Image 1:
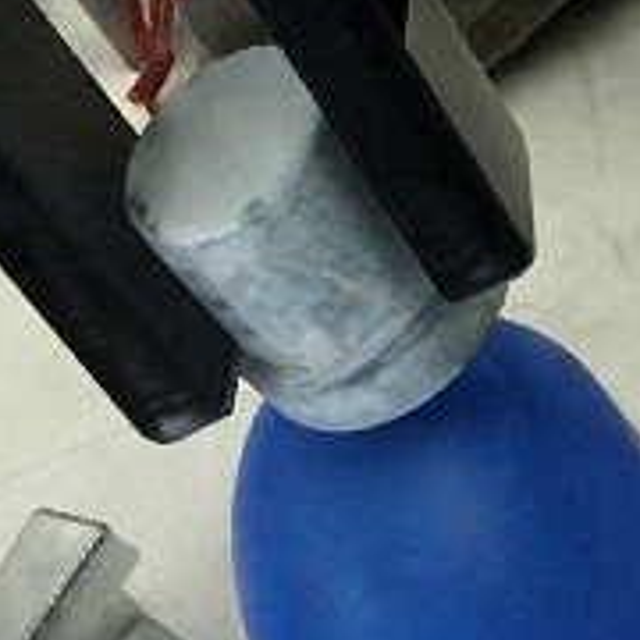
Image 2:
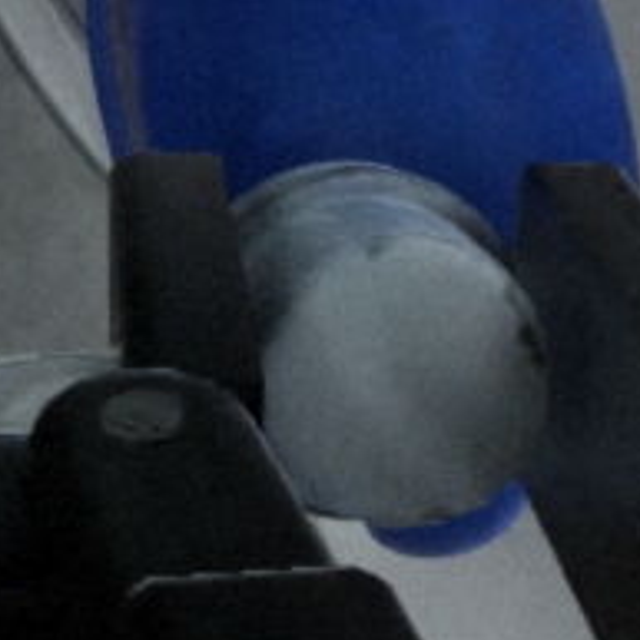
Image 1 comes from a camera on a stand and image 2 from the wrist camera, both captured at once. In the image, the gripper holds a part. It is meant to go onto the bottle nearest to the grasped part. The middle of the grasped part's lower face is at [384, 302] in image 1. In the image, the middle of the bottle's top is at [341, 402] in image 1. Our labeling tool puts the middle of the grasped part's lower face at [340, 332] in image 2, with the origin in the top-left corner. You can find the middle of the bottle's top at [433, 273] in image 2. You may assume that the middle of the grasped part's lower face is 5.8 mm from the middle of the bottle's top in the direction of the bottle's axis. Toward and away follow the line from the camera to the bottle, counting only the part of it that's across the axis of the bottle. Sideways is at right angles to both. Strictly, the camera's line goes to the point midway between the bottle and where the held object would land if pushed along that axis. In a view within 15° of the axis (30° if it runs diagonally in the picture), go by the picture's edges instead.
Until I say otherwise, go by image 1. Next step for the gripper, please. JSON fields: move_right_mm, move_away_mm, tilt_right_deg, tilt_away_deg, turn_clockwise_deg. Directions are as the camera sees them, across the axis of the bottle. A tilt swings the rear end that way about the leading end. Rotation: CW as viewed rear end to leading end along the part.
{"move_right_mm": -8.1, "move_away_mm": -0.2, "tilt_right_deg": 7, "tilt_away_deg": 5, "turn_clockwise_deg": 0}
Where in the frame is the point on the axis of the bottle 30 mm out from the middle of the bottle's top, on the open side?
[157, 168]
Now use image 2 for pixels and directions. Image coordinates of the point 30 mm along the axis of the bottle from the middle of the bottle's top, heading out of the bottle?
[496, 381]
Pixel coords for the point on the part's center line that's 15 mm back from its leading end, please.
[379, 361]
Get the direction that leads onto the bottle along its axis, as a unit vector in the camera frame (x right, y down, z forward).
[0.03, -0.19, 0.98]
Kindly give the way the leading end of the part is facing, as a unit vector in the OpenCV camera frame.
[-0.05, -0.07, 1.00]
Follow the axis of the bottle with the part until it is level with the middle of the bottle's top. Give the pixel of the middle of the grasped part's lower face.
[333, 312]
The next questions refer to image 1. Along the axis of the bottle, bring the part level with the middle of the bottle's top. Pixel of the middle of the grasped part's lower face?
[415, 344]
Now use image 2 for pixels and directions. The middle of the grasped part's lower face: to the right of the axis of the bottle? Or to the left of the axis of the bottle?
left
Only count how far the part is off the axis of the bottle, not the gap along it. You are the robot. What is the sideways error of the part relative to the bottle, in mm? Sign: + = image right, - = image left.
-8.1 mm
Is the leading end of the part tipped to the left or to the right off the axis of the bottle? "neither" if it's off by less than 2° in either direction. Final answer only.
left
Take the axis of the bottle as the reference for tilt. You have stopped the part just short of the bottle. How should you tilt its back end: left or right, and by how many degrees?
Left, 7°
